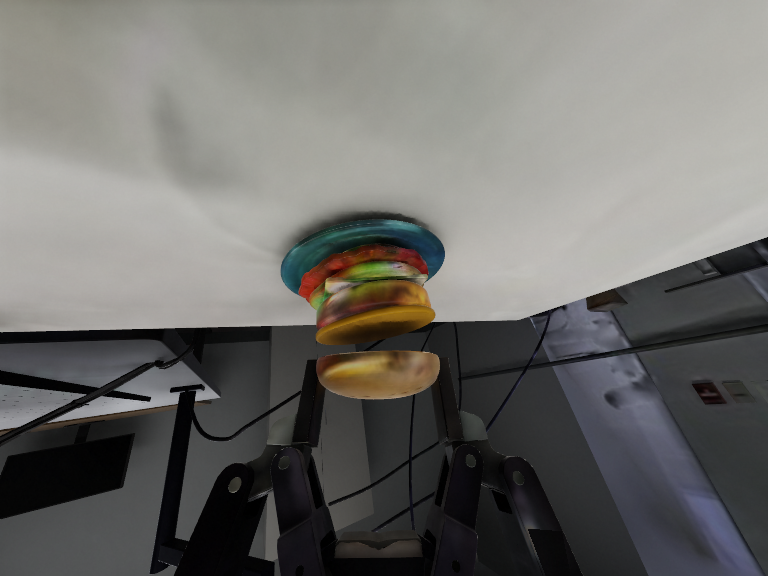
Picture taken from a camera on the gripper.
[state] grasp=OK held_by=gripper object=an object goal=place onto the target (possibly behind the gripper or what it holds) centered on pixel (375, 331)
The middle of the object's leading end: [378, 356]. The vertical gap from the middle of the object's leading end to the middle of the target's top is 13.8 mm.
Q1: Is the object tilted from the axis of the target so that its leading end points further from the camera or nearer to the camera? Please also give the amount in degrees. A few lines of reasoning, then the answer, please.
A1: If it were straight, the object would be seen about 83° from end-on
It's seen about 85° from end-on
Its back end leans 85 - 83 = 2° further from the camera, so its leading end points nearer to the camera
Answer: Nearer, 2°
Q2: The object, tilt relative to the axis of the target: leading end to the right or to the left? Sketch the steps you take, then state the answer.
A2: Leading end at [378, 356]
20 mm back along its center line: [379, 395]
If it were straight, that would be at [384, 394]
The difference has a component of 5.0 px to the left
At about 1.85 px/mm, that's 5.0 / 1.85 = 2.7 mm
Its back end leans asin(2.7 / 20) = 8° that way, so its leading end points to the right
Answer: Right
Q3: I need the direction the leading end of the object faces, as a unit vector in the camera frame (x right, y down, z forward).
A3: [-0.03, -0.93, 0.37]
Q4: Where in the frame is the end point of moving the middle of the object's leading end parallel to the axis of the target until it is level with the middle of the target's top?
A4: [375, 333]
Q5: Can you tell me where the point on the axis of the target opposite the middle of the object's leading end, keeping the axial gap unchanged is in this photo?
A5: [378, 356]
